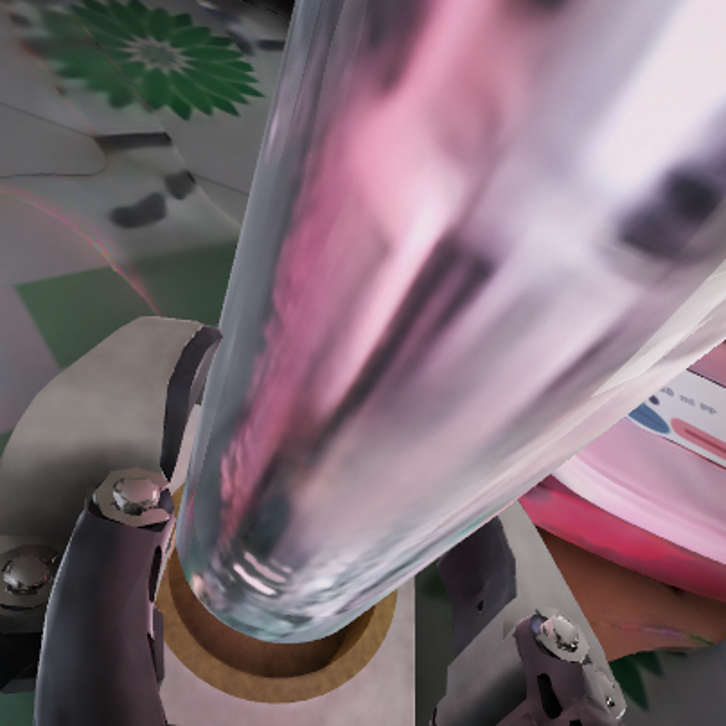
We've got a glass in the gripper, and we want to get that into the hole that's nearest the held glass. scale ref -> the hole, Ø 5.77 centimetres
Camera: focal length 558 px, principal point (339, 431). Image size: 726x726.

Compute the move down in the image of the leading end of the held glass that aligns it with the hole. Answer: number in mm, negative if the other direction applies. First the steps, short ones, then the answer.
Leading end at (277, 546), hole at (279, 562)
Gap along the axis ≈ 7.0 mm
Pushed straight in, it lands at (271, 555)
Its miss has a component of 6.0 px up in the image
Scale that way ≈ 3.57 px/mm
Offset = 6.0 / 3.57 = 1.7 mm
So: 1.7
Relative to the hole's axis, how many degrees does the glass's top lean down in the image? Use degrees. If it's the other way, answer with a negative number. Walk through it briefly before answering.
Leading end at (277, 546)
50 mm back along its center line: (355, 425)
If it were straight, that would be at (336, 450)
The difference has a component of 31.0 px up in the image
At about 4.32 px/mm, that's 31.0 / 4.32 = 7.2 mm
Its top leans asin(7.2 / 50) = 8° that way, so its leading end points down in the image
So: -8
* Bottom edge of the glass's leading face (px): (275, 645)
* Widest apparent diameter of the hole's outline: 216 px
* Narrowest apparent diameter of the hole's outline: 205 px
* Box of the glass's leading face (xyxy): [176, 466, 366, 645]
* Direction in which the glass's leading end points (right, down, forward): [-0.39, 0.62, 0.68]
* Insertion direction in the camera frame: [-0.31, 0.53, 0.79]
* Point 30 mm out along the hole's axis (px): (309, 518)
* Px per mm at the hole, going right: 3.7
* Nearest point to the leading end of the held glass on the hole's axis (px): (285, 553)
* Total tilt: 10°
